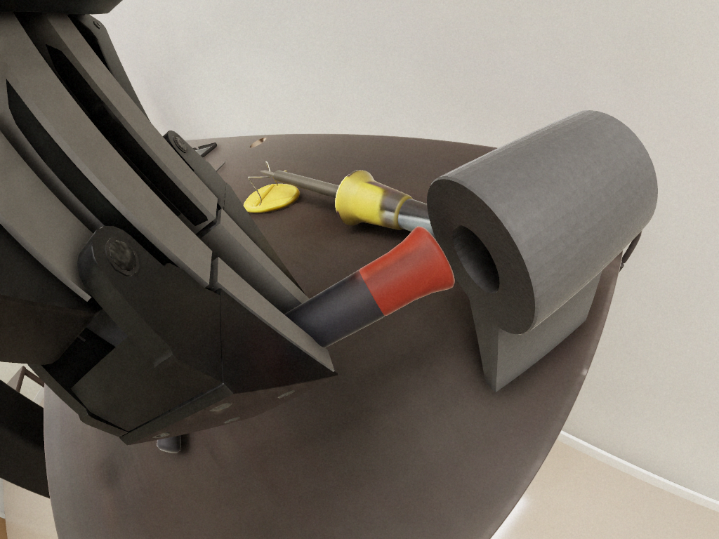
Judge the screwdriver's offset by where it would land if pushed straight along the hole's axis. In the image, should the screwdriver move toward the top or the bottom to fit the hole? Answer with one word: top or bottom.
bottom
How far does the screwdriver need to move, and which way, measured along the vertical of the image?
6 mm toward the bottom
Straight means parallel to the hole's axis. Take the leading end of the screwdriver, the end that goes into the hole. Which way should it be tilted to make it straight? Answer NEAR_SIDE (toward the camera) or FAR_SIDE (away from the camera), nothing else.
FAR_SIDE
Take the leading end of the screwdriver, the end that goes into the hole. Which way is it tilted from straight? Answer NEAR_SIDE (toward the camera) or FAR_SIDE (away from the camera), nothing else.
NEAR_SIDE
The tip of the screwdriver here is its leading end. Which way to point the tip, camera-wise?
Away from the camera.
